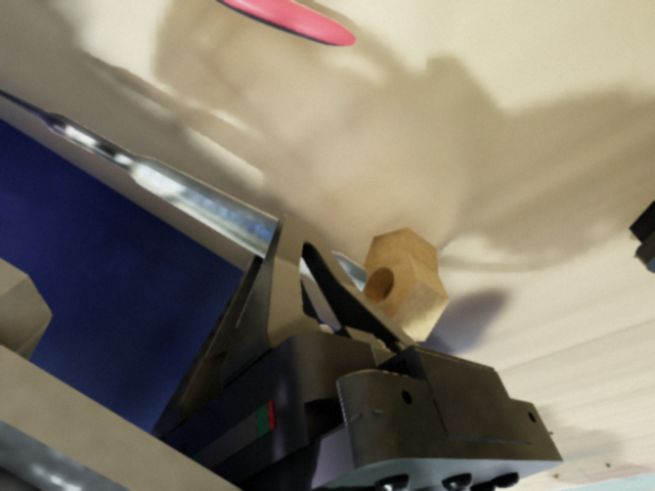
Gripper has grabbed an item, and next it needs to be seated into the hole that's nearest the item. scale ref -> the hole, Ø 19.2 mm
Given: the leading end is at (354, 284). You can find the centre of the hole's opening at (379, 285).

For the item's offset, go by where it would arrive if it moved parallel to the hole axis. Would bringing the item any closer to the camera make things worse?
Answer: Yes
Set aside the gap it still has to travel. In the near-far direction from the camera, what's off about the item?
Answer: It's too near the camera.
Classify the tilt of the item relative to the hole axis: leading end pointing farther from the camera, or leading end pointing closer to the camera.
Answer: Closer
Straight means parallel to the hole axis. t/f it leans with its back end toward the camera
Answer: false
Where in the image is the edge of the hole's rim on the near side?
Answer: (390, 291)
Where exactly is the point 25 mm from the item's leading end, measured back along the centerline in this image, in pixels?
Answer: (309, 259)
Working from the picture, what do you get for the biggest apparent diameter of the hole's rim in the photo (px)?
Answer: 39
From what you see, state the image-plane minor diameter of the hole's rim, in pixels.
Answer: 25
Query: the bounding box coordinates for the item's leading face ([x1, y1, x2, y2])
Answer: [342, 267, 367, 301]
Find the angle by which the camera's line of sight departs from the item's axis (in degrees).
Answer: 60
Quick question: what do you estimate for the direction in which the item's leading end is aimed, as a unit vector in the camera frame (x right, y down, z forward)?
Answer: [0.79, 0.46, 0.41]
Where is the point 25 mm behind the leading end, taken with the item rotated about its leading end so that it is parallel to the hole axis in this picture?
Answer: (312, 260)
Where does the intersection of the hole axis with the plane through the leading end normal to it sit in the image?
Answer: (350, 268)
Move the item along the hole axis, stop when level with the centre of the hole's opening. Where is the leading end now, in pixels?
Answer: (383, 300)
